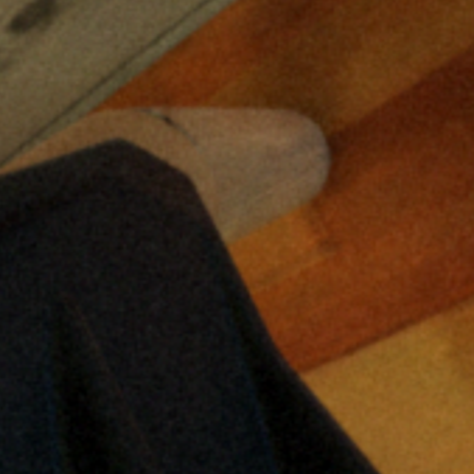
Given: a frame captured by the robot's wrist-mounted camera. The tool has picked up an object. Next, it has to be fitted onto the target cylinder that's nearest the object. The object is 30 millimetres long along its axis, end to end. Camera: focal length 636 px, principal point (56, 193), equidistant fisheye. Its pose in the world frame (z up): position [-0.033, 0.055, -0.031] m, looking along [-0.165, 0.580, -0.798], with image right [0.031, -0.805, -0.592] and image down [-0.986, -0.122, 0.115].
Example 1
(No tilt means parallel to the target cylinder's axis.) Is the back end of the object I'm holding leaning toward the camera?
Yes.

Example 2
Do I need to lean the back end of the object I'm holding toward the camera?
No.
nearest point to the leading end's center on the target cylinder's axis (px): (108, 201)

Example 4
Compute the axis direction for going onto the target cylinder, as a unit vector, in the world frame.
[0.00, 0.00, -1.00]
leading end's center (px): (126, 200)

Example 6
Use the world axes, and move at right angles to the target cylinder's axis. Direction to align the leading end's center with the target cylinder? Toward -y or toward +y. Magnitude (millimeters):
3.3 mm +y
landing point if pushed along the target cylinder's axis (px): (149, 194)

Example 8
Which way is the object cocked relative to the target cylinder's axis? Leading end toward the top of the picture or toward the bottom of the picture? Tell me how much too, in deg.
14.9° up
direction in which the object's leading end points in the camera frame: [0.42, -0.34, 0.84]
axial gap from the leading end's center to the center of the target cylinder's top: 7.5 mm

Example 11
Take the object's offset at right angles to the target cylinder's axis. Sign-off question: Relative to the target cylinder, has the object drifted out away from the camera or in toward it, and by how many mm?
In toward the camera, 3.4 mm

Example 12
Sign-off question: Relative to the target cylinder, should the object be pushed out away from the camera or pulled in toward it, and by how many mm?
Out away from the camera, 3.4 mm

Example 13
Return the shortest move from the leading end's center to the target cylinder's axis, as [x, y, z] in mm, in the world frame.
[-0.7, 3.3, 0.0]
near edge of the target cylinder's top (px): (211, 176)
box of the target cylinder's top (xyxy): [61, 108, 213, 282]
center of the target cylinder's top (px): (131, 196)

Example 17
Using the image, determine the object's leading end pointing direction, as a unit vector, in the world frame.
[0.21, 0.19, -0.96]
